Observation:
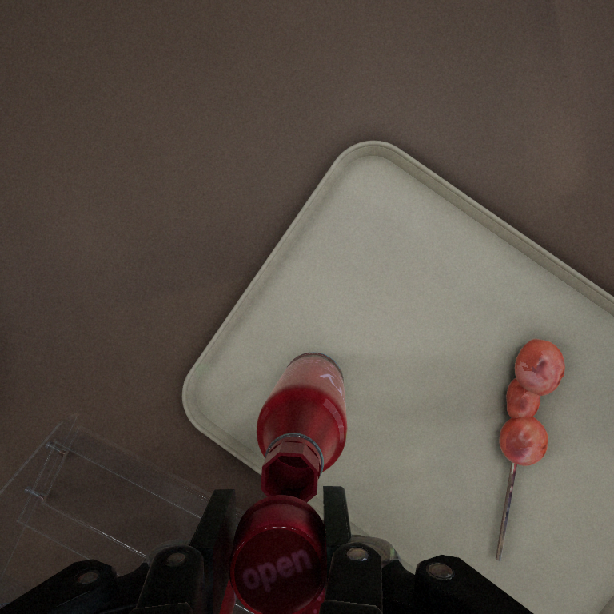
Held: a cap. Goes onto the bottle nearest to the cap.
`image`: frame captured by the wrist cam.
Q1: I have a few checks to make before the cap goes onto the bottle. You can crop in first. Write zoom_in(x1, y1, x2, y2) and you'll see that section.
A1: zoom_in(190, 360, 440, 610)
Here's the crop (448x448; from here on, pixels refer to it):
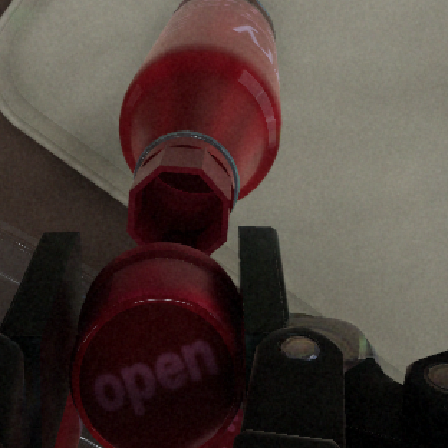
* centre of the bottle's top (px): [177, 216]
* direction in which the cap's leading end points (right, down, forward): [-0.01, 0.01, 1.00]
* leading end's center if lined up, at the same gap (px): [156, 304]
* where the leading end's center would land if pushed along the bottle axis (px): [183, 232]
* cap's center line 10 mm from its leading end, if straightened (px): [155, 358]
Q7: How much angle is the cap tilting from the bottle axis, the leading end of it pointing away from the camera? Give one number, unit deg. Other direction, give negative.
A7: 4
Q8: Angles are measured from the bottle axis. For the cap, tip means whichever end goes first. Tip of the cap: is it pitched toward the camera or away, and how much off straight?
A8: Away, 4°
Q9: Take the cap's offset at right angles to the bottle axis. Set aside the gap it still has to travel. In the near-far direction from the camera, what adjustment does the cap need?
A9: Move it nearer the camera.
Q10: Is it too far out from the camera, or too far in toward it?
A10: Too far out from the camera, 3.3 mm.
